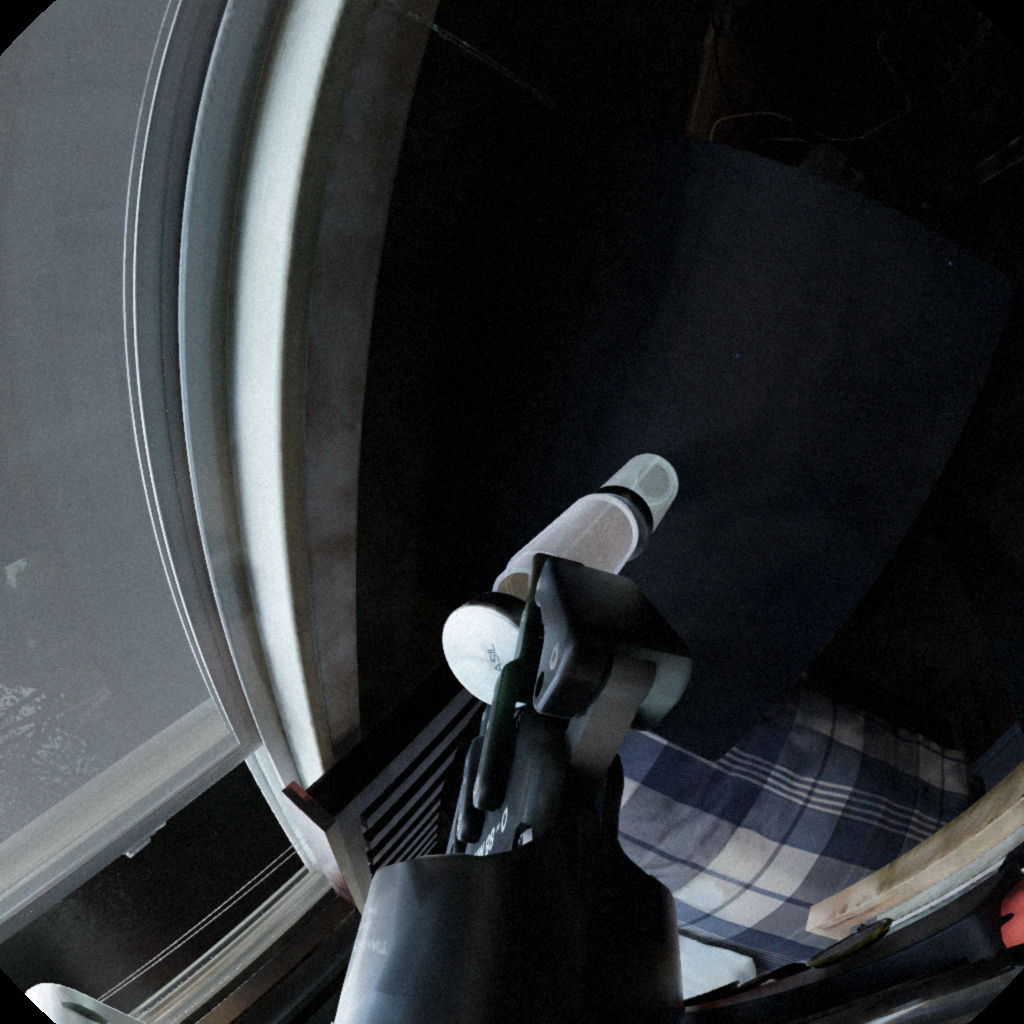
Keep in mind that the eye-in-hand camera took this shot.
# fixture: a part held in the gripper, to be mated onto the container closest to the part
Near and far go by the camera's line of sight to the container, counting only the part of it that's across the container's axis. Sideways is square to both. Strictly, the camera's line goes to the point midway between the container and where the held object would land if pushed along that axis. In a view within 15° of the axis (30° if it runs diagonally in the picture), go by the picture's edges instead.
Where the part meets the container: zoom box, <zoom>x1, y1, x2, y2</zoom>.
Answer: <zoom>420, 520, 630, 730</zoom>
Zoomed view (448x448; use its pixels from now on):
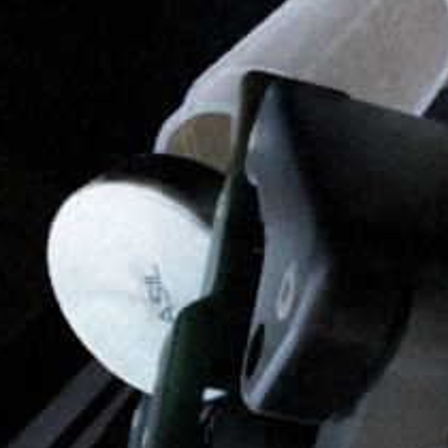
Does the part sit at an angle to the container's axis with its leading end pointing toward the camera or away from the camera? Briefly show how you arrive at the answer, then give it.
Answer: If it were straight, the part would be seen about 50° from end-on
It's seen about 45° from end-on
Its back end leans 50 - 45 = 5° toward the camera, so its leading end points away from the camera
Answer: Away
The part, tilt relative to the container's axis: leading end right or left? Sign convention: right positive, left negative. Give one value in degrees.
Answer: 4
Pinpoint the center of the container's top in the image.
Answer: (236, 188)
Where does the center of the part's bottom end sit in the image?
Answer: (189, 263)
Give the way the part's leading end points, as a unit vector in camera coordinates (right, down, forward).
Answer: [0.52, -0.26, 0.82]
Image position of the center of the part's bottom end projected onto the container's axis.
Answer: (172, 256)
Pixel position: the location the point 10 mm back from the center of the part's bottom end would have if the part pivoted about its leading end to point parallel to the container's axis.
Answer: (159, 295)
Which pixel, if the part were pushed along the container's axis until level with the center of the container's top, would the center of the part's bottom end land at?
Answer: (251, 193)
